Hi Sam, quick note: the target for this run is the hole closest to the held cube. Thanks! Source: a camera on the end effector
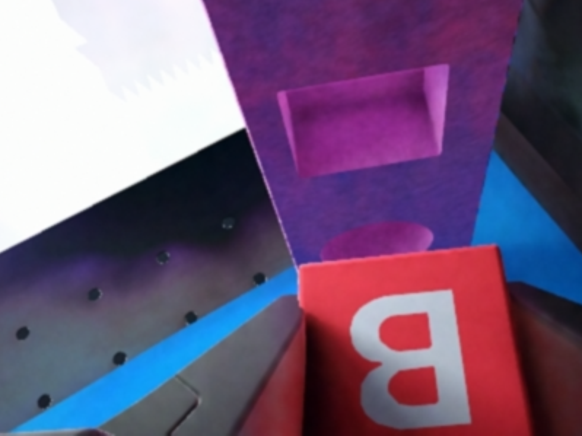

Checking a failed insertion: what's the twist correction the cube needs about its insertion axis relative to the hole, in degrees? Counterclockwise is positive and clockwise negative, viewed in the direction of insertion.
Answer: -3.2°
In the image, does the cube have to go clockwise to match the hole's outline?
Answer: Yes.
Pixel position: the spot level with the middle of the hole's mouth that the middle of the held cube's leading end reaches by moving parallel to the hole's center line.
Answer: (366, 114)
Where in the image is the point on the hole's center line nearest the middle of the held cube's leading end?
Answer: (401, 295)
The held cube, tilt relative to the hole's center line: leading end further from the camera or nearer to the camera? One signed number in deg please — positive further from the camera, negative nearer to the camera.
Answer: -0.3
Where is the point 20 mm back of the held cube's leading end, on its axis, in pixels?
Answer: (416, 414)
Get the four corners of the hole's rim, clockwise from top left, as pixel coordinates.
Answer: (275, 91), (449, 62), (440, 155), (299, 179)
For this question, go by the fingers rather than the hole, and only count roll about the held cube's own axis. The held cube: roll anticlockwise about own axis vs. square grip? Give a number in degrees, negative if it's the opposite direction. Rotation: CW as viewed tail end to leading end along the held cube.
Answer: 6.5
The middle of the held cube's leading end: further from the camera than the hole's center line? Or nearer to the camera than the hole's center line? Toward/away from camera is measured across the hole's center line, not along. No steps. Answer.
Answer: Nearer
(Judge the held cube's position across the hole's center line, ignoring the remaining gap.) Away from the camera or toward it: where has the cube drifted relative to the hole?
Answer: Toward it
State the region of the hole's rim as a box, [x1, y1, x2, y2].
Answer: [275, 62, 449, 179]
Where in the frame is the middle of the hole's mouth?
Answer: (367, 126)
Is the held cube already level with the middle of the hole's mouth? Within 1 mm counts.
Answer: No
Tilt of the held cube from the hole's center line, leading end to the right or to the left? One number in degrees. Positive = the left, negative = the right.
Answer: -5.5
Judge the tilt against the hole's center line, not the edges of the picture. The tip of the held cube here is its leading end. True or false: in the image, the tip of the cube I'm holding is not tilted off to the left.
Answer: True
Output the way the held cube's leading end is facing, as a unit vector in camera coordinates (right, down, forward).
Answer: [-0.06, -0.85, 0.52]
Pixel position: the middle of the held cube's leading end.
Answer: (402, 287)
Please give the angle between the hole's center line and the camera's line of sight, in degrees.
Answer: 56.1 deg
